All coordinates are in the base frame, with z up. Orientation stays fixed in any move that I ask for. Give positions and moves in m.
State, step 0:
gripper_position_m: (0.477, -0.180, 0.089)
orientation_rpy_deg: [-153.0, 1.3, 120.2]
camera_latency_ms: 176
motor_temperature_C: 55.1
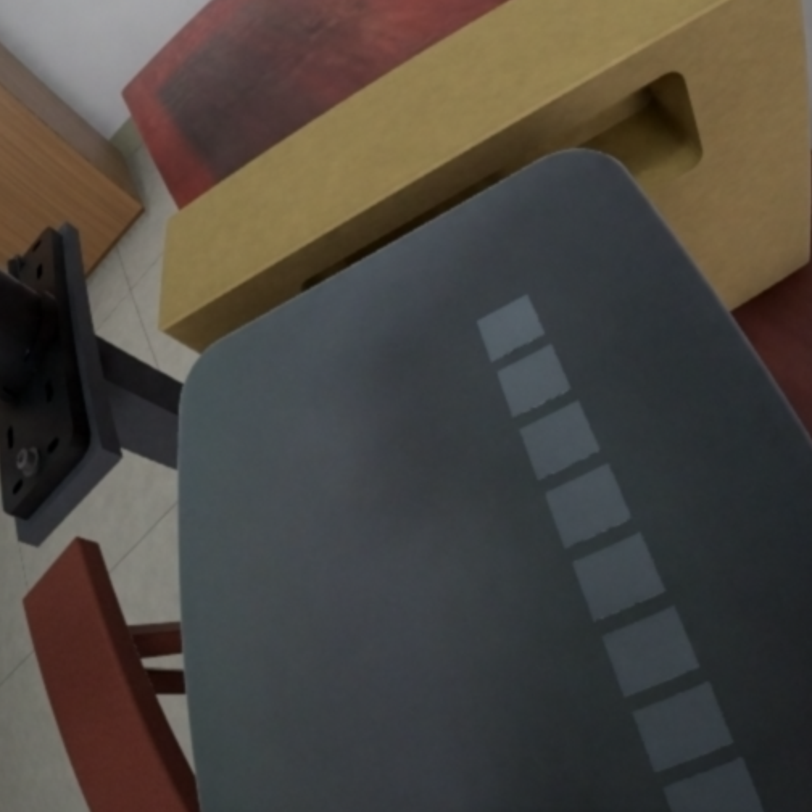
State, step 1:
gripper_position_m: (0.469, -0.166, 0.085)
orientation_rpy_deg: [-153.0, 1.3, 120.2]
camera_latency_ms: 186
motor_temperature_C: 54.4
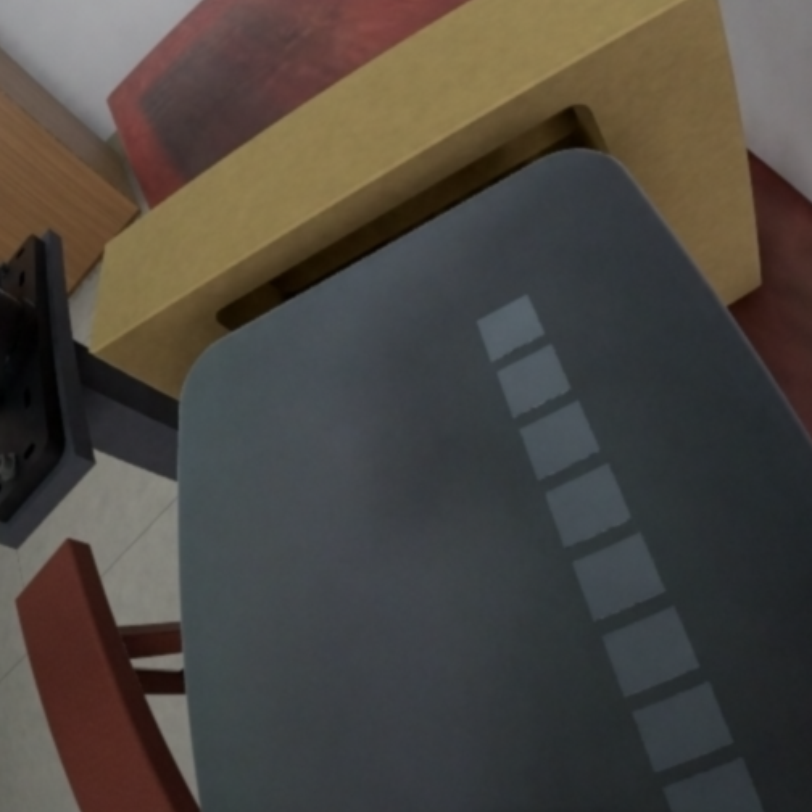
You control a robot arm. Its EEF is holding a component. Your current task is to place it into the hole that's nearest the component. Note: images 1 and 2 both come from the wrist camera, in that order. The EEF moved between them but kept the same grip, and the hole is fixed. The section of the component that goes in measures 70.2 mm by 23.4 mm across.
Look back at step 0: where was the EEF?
(0.477, -0.180, 0.089)
